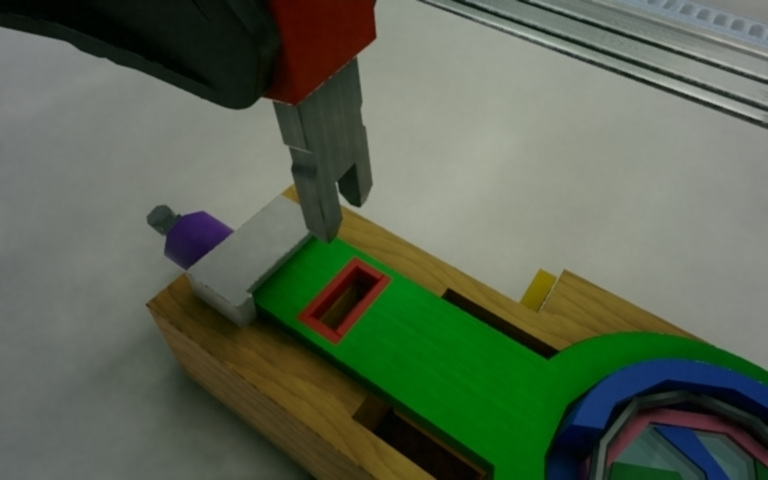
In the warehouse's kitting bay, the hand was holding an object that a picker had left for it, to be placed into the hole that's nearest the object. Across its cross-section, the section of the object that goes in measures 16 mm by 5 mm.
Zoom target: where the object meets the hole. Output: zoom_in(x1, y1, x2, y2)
zoom_in(130, 0, 600, 470)
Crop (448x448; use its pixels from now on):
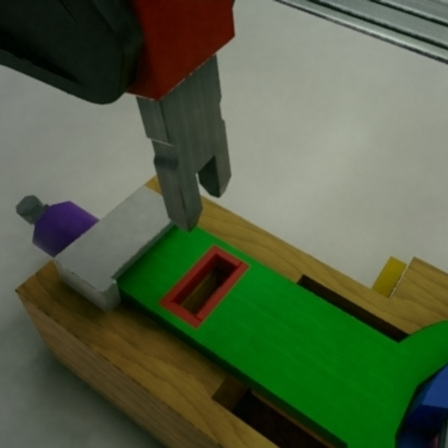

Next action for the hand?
Swing the object's upper end 8° right and 4° towards the camera, pivoting on its leading end. Twist it 5° clockwise, as seen from its upper end. Move the object 1 mm right and 2 mm away from the camera. Then guide it straight in.

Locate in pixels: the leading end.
[203, 210]

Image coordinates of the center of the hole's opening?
[205, 283]

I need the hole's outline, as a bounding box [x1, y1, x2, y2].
[173, 255, 236, 315]

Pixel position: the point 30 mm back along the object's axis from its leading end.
[177, 72]

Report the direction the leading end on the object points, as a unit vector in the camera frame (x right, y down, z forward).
[0.08, 0.69, 0.72]

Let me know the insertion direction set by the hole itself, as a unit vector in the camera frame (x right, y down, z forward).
[-0.06, 0.64, 0.76]

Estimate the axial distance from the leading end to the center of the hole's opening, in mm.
29 mm

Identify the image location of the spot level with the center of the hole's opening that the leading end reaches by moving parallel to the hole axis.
[203, 288]

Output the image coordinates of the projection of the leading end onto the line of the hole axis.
[206, 204]
